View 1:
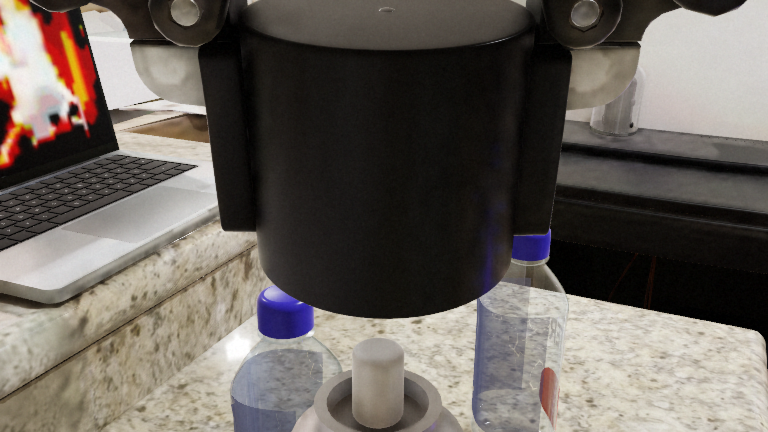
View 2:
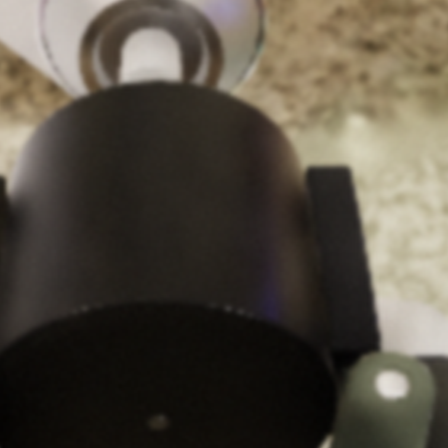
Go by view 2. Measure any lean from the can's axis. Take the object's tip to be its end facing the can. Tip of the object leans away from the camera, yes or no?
No
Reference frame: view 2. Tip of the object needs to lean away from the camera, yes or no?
Yes
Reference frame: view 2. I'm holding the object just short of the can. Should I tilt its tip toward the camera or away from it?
Away from the camera.
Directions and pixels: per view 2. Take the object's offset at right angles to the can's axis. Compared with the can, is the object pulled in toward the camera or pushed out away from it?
Pushed out
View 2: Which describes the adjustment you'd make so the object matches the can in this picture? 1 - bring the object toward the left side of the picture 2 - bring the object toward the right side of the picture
1
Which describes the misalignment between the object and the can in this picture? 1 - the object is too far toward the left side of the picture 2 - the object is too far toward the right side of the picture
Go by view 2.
2
